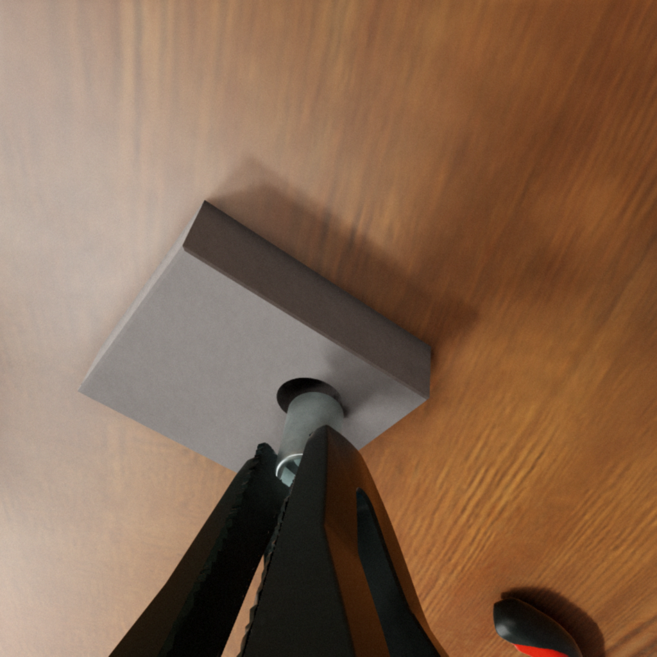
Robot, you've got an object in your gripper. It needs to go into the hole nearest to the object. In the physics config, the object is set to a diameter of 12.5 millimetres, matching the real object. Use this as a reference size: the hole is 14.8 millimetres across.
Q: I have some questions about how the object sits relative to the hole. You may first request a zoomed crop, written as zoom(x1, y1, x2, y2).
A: zoom(260, 340, 410, 490)
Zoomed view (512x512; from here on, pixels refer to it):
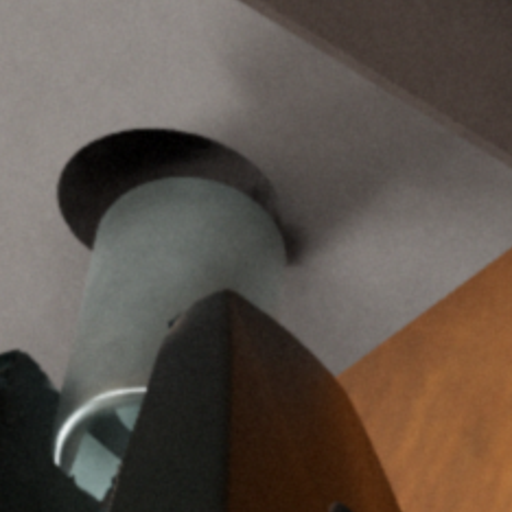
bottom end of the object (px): (191, 249)
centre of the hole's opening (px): (169, 207)
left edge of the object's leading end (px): (96, 231)
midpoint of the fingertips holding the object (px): (157, 395)
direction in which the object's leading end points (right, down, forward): [0.09, -0.51, 0.85]
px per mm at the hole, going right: 15.4
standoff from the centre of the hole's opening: 1.8 mm
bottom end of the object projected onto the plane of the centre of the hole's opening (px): (194, 228)
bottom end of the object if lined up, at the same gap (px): (165, 228)
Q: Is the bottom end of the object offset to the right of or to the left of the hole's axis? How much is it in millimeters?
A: right, 1.9 mm
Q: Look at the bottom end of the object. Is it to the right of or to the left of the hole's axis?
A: right
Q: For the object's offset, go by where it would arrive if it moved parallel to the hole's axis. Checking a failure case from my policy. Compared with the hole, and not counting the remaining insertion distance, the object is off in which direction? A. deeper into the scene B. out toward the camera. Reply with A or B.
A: A
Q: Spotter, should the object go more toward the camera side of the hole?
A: Yes
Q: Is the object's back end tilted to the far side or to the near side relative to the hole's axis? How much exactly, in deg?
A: near side, 11°
